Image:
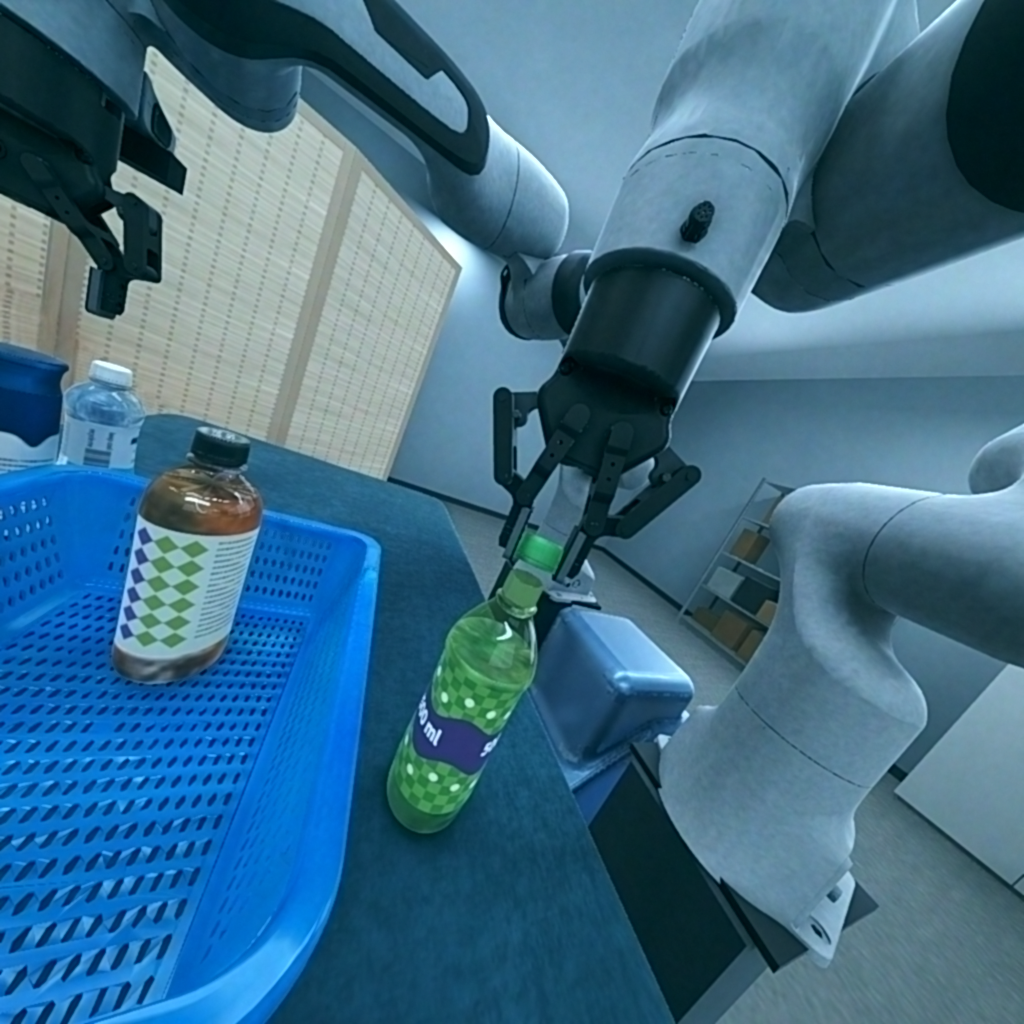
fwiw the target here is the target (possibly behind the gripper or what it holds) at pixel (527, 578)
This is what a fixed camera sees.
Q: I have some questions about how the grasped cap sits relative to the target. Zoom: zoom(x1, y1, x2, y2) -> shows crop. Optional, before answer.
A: zoom(500, 510, 600, 610)
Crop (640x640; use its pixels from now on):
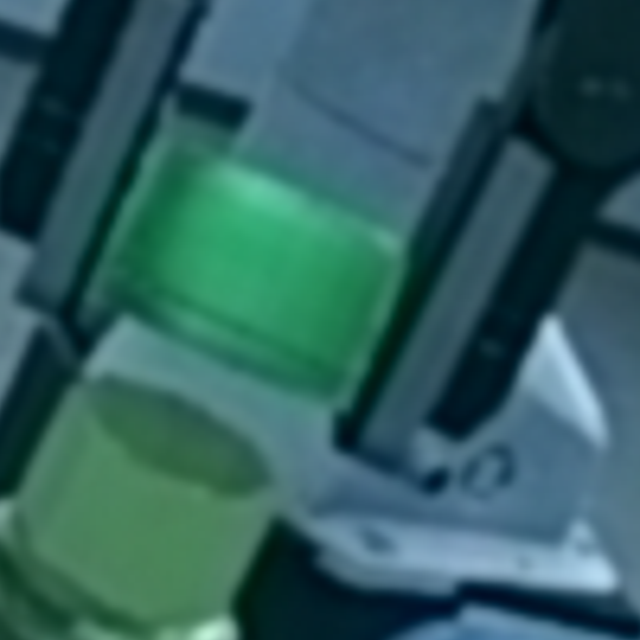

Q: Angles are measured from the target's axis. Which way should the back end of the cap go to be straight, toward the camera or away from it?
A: Toward the camera, by 15°.

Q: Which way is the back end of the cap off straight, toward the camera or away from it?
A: Away from the camera, by 15°.

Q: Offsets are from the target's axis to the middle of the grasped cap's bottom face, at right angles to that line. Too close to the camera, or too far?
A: Too far.
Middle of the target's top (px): [176, 437]
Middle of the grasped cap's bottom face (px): [215, 350]
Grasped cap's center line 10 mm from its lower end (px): [254, 264]
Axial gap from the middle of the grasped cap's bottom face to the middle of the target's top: 9.5 mm
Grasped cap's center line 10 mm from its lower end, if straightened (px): [255, 268]
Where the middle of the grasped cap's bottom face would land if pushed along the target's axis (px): [177, 427]
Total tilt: 15°
